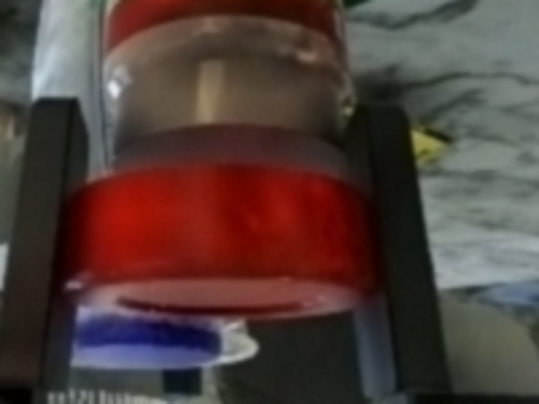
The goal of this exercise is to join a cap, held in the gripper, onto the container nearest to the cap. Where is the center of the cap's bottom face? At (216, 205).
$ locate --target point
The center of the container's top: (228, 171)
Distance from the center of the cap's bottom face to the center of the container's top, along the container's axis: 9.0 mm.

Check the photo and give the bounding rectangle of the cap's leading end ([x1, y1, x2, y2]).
[69, 162, 366, 236]
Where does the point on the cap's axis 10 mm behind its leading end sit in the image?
(217, 277)
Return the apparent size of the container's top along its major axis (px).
239 px
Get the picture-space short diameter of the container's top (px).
83 px
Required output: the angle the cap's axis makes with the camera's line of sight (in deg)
76.3°
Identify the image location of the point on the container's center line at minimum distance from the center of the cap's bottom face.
(229, 225)
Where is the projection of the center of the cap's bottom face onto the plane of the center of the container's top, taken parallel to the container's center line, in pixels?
(215, 148)
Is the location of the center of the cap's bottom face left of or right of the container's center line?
left
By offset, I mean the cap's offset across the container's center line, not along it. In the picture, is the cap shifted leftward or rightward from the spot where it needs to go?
It's shifted leftward.
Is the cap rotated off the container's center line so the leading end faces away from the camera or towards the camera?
towards
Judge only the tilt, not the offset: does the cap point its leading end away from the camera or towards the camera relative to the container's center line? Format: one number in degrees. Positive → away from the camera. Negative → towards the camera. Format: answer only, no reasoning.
-3.6
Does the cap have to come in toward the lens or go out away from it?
out
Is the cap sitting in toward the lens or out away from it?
in
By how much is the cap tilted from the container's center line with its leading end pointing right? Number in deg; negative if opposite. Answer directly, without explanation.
-0.3
